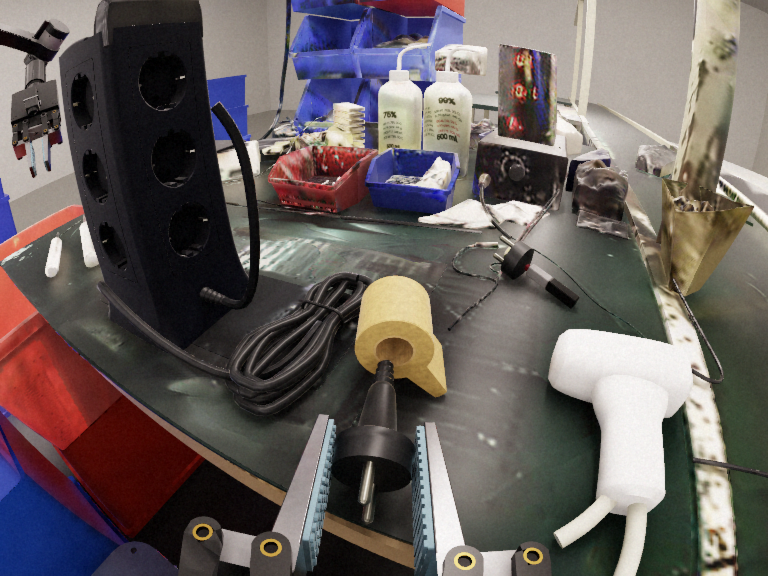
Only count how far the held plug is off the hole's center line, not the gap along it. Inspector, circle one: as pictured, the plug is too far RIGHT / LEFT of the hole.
Left

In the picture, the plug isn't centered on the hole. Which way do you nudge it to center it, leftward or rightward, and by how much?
Rightward, 4 mm

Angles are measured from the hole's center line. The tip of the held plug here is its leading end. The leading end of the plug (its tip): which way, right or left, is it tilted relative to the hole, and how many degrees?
Right, 3°

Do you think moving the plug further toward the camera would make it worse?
No

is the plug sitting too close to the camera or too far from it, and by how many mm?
too far from the camera, 6 mm

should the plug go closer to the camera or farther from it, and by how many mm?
closer to the camera, 6 mm
